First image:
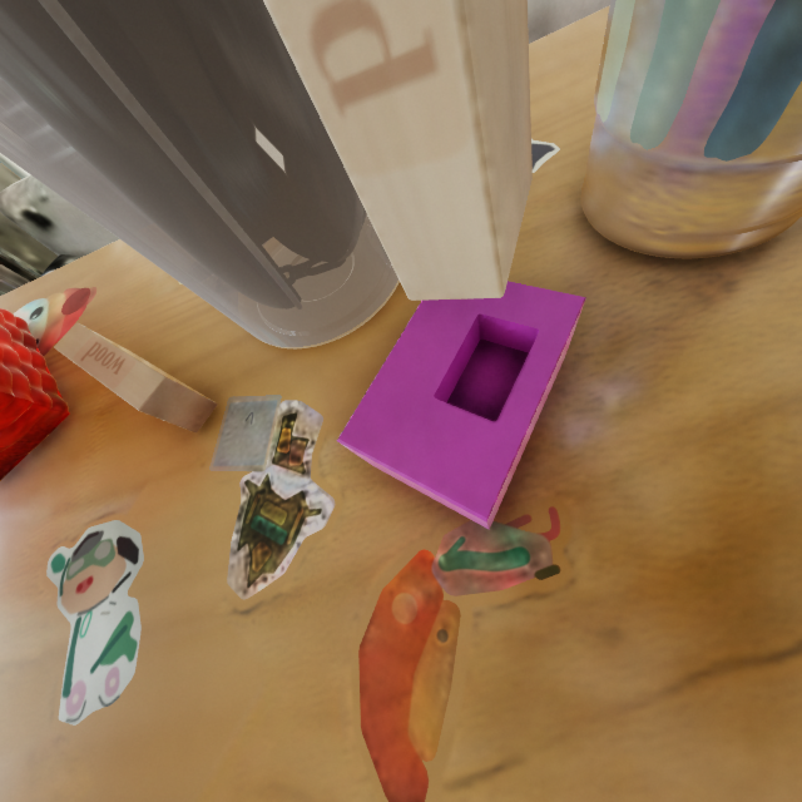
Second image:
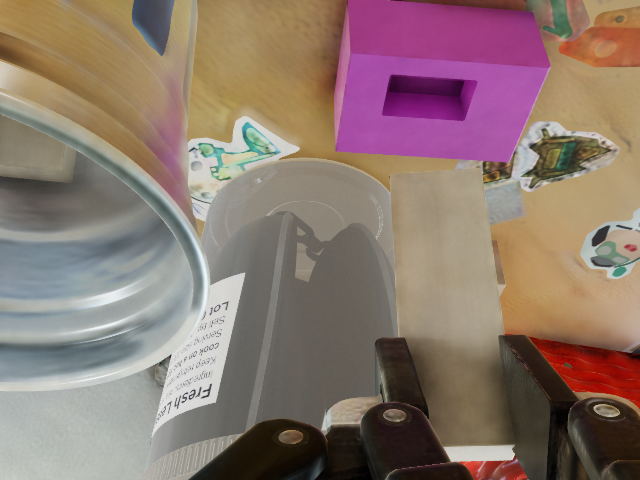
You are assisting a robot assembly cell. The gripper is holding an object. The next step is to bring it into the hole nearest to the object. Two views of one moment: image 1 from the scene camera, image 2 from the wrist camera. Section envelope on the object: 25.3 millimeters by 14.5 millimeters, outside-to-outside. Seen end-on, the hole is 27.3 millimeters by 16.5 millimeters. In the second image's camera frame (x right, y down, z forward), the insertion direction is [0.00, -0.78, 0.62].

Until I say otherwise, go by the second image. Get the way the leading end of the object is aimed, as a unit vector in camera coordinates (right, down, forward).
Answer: [0.01, -0.86, 0.52]
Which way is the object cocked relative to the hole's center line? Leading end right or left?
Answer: right
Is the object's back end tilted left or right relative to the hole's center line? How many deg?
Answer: left, 2 degrees
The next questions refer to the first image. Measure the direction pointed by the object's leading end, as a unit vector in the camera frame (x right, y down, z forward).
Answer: [0.36, 0.45, 0.82]
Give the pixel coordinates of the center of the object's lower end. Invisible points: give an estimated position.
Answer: [472, 239]
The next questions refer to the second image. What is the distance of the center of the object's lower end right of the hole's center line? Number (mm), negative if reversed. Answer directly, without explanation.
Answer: -2.0
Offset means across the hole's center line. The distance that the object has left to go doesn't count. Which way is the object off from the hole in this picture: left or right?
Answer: left
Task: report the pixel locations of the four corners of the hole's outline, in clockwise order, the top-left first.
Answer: [390, 74], [478, 80], [464, 121], [381, 115]
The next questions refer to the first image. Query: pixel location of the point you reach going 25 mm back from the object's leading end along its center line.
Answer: [424, 15]
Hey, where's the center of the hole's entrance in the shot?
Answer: [486, 363]
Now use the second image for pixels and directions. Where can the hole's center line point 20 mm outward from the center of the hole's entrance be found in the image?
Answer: [435, 142]
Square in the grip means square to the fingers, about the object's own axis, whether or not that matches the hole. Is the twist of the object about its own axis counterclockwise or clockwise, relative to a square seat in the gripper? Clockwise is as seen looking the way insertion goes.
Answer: counterclockwise
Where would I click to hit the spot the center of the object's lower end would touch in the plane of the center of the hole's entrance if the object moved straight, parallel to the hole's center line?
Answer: [422, 103]
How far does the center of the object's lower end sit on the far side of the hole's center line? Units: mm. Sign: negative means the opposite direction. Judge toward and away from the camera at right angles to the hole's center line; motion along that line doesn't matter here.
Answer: 1.5
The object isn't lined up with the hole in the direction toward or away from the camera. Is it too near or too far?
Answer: Too far
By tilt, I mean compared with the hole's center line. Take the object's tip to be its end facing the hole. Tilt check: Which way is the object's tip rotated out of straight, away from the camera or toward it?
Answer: The tip is rotated 7° toward the camera.
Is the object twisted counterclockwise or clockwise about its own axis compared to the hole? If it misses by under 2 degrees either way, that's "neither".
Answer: counterclockwise
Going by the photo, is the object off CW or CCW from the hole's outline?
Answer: It's off 12° CCW.
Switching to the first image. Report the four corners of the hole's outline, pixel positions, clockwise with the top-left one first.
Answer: [478, 313], [540, 329], [495, 422], [432, 397]
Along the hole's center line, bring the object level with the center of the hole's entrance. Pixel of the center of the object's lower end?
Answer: [481, 356]
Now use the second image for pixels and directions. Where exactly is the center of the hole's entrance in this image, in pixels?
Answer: [428, 98]
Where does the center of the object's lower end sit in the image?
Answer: [434, 185]
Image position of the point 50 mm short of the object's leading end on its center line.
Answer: [450, 349]
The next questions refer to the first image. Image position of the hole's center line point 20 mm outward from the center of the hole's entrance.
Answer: [483, 311]
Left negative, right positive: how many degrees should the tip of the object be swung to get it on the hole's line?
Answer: -7°
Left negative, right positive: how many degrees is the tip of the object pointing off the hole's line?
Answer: 7°
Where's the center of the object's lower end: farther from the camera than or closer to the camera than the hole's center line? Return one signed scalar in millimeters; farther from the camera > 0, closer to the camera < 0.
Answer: 2.2
